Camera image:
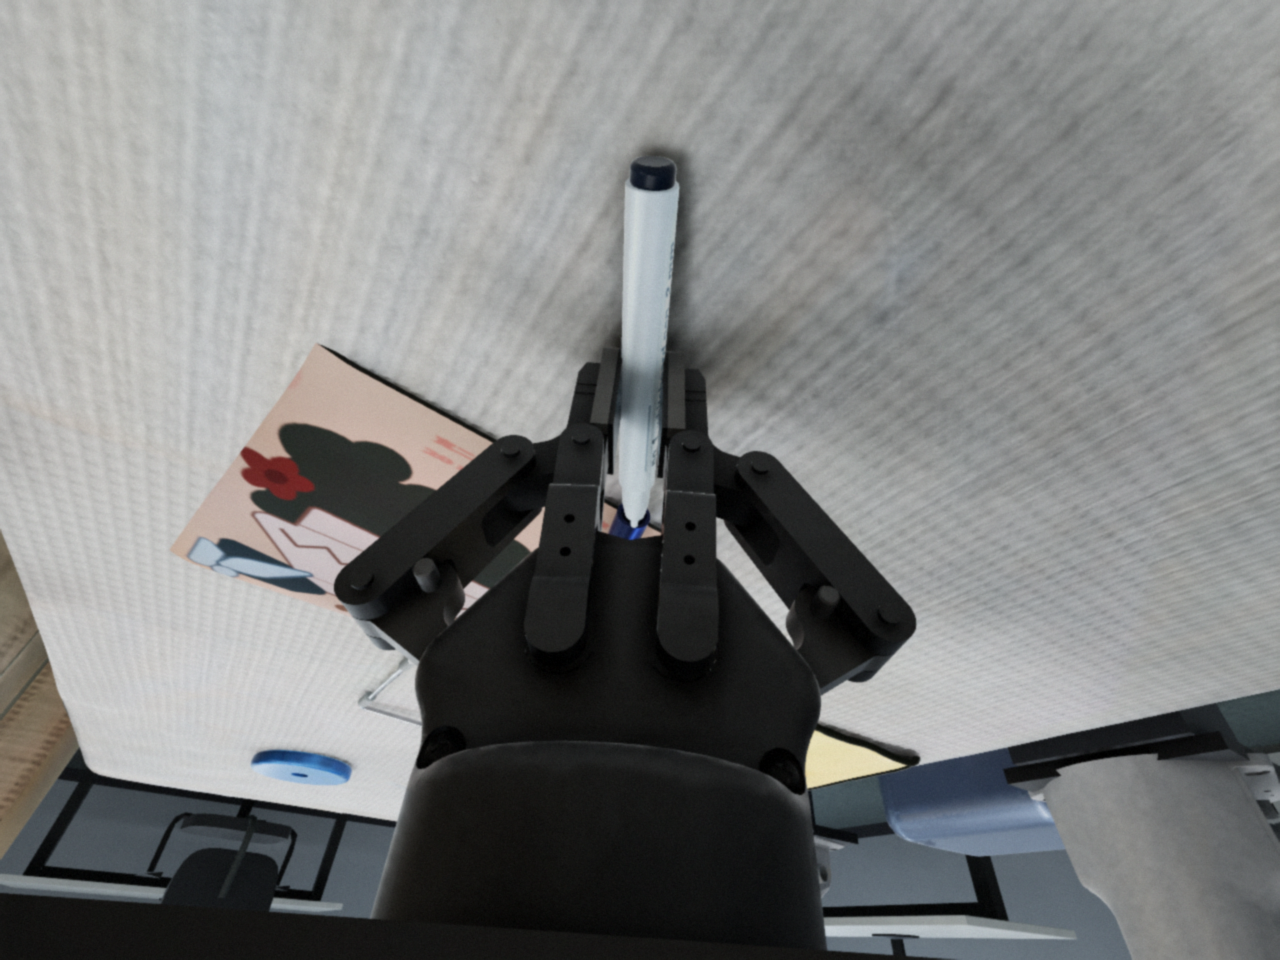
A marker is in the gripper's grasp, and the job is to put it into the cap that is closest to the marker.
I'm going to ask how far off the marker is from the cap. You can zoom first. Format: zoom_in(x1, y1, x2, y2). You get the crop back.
zoom_in(570, 480, 680, 590)
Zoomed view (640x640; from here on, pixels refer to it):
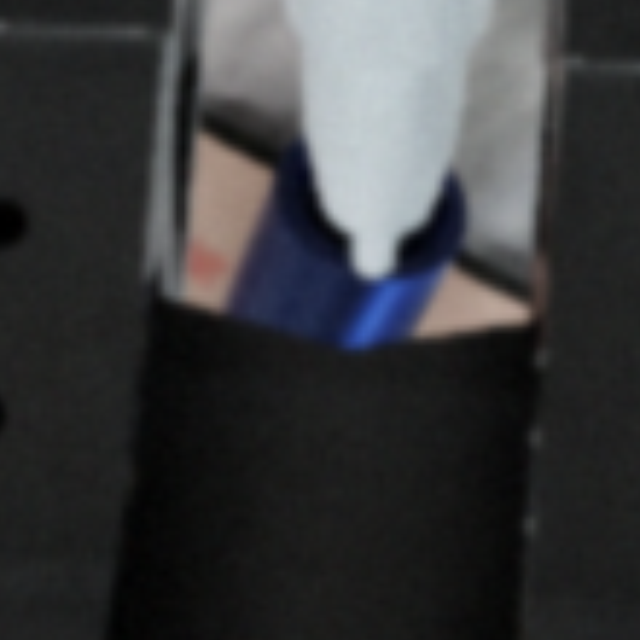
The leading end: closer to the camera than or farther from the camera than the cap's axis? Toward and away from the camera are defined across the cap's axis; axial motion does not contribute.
Closer
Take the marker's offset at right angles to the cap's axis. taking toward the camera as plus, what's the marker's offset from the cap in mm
+8.1 mm
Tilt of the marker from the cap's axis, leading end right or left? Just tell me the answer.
Right
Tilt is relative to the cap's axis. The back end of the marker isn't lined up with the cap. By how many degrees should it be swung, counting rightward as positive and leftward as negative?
+14°
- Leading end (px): (373, 262)
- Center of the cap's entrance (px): (373, 196)
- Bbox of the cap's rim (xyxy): [297, 133, 448, 261]
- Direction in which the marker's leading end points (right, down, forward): [-0.04, 0.71, 0.71]
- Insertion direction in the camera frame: [-0.27, 0.63, 0.73]
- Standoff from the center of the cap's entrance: 3.1 mm
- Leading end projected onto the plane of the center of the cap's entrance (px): (362, 286)
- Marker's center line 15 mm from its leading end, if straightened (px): (432, 136)
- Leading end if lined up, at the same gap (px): (384, 171)
